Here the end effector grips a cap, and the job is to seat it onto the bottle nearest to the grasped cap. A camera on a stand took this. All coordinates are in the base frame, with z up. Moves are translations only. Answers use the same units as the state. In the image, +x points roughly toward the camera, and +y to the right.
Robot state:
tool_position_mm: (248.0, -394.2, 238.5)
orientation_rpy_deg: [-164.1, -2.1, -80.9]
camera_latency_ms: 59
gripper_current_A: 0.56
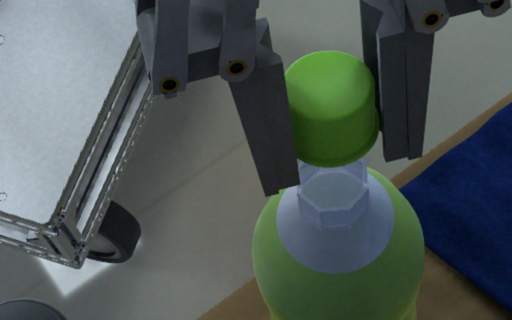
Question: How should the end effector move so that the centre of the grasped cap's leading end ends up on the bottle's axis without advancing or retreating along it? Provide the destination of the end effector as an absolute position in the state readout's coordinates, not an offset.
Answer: (255.5, -395.2, 238.5)
